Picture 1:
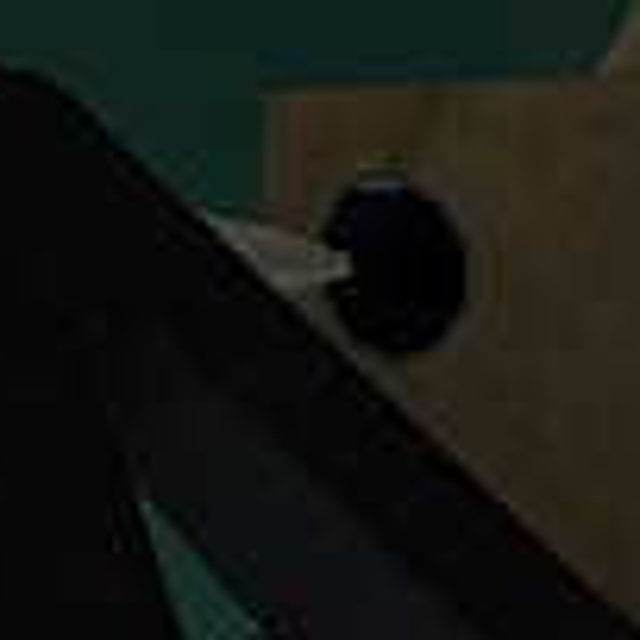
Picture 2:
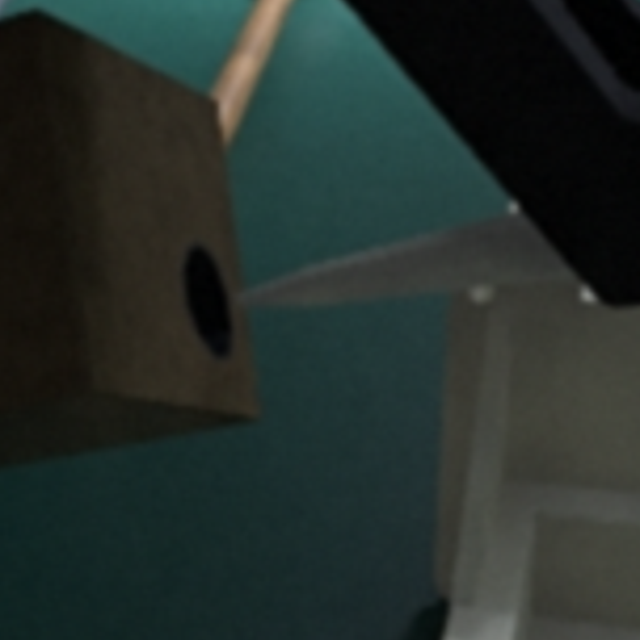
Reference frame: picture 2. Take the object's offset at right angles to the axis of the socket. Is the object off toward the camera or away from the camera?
away from the camera
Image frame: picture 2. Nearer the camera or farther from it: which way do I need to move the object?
Nearer the camera.
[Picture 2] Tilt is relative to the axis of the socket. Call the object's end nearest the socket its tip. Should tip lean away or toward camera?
away
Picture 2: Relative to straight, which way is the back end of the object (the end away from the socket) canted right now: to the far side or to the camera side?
Far side
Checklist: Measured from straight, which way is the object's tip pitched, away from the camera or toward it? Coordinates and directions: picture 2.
The tip is pitched 2° toward the camera.
